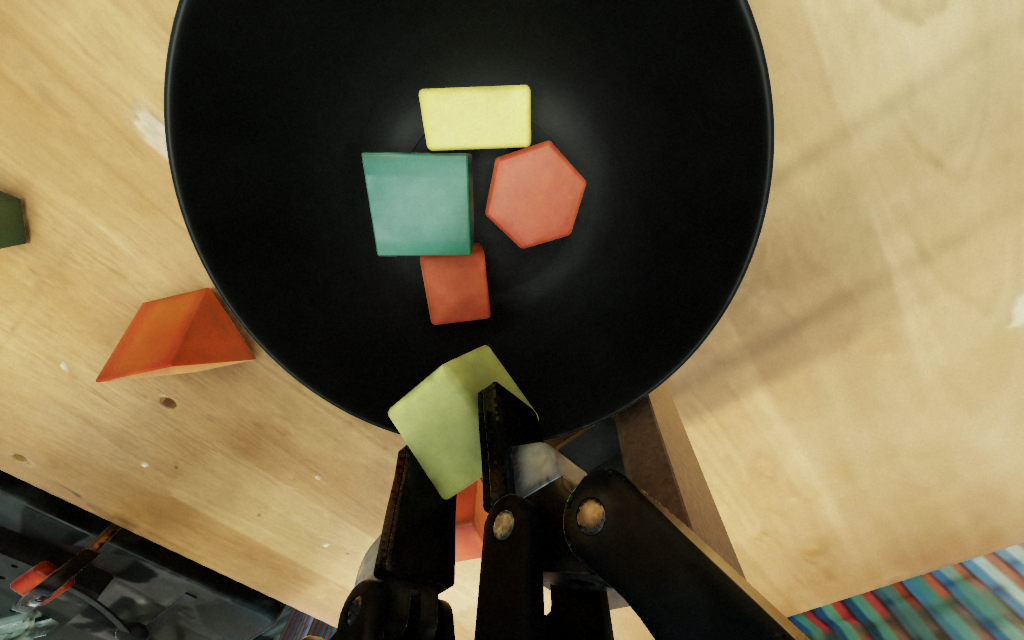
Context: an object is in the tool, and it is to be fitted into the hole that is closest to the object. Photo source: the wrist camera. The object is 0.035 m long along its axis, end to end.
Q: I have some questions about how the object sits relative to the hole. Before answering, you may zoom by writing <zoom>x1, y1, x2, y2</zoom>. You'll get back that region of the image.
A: <zoom>330, 240, 730, 640</zoom>
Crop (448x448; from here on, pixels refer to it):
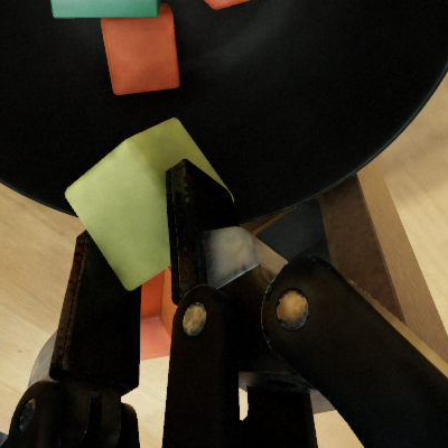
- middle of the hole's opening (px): x=288, y=249
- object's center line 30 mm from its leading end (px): x=130, y=163
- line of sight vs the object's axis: 82 deg
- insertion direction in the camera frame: [0.67, 0.66, 0.33]
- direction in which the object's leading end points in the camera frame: [0.60, 0.79, -0.14]
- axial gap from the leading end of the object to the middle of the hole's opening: 35.3 mm
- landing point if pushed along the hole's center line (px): x=258, y=299
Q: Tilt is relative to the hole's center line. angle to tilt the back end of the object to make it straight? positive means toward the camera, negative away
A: +25°
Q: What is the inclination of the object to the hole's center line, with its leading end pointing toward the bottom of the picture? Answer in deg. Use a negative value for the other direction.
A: 15
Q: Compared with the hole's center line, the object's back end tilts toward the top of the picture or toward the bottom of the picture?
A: up
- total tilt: 29 deg
